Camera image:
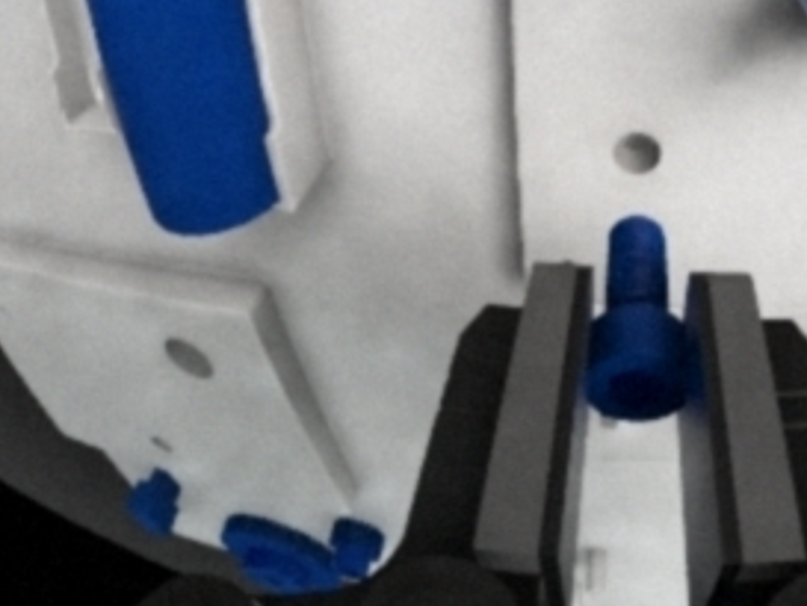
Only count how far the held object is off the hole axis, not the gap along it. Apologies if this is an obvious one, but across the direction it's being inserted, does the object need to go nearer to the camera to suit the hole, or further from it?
further
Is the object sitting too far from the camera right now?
No
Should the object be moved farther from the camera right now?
Yes
